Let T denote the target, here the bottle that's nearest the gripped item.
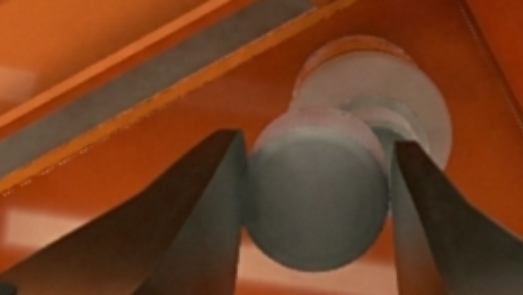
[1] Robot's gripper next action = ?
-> Shift the gripped item 13 mm right and 4 mm toward the bottom of the picture. Then slide it straight on.
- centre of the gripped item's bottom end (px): [317, 174]
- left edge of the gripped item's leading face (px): [248, 173]
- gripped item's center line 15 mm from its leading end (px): [314, 194]
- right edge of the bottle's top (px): [427, 169]
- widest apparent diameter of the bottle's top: 102 px
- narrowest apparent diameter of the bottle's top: 98 px
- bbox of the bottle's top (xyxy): [325, 119, 426, 218]
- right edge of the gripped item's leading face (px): [387, 174]
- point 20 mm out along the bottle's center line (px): [381, 194]
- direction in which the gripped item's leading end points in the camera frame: [0.03, -0.13, 0.99]
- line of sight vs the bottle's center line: 14 degrees
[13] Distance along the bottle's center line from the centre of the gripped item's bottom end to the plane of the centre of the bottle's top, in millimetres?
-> Unclear from nearly end-on: probably 12 to 32 mm. A look from the side would help.
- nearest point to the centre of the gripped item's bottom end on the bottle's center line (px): [381, 192]
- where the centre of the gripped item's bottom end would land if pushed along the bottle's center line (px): [318, 153]
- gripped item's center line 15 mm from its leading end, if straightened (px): [316, 194]
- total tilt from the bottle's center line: 2 degrees
